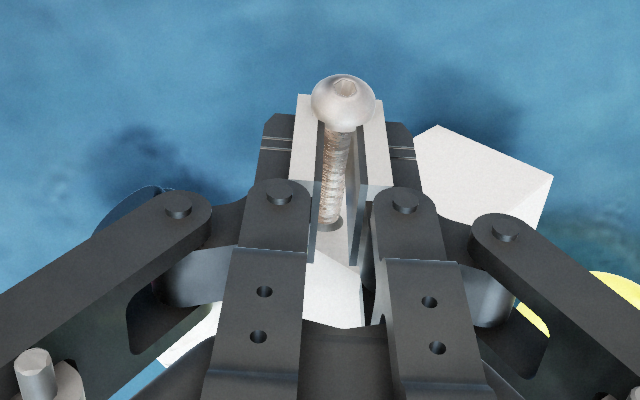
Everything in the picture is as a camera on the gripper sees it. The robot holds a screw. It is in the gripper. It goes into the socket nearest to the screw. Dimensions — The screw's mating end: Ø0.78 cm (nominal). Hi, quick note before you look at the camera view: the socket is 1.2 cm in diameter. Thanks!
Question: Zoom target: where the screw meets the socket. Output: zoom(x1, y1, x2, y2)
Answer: zoom(250, 130, 410, 290)
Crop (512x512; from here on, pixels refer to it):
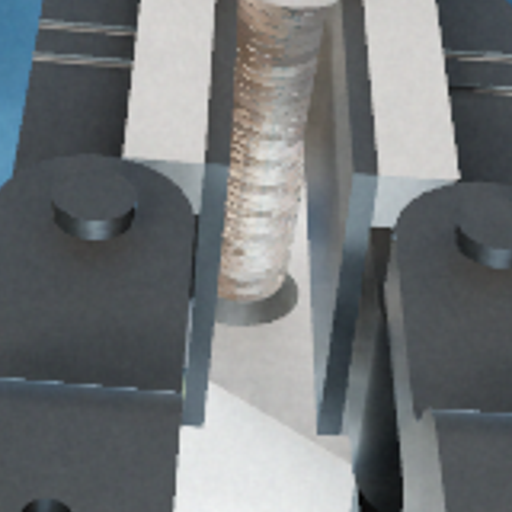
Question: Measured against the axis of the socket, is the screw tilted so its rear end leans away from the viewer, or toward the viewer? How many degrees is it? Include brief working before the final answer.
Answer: If it were straight, the screw would be seen about 57° from end-on
It's seen about 31° from end-on
Its rear end leans 57 - 31 = 26° toward the viewer, so its leading end points away from the viewer
So: toward, 26°
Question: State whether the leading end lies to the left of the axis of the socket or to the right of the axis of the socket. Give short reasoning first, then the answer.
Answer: Leading end at (242, 271), socket at (232, 286)
Gap along the axis ≈ 2.0 mm
Pushed straight in, it lands at (239, 289)
Its miss has a component of 7.7 px to the right
Scale that way ≈ 11.24 px/mm
Offset = 7.7 / 11.24 = 0.7 mm
So: right
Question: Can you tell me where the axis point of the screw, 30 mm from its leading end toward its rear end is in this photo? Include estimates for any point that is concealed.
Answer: (272, 73)
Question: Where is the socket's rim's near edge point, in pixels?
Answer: (226, 325)
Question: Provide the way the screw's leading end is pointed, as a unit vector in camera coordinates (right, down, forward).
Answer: [-0.07, 0.53, 0.85]
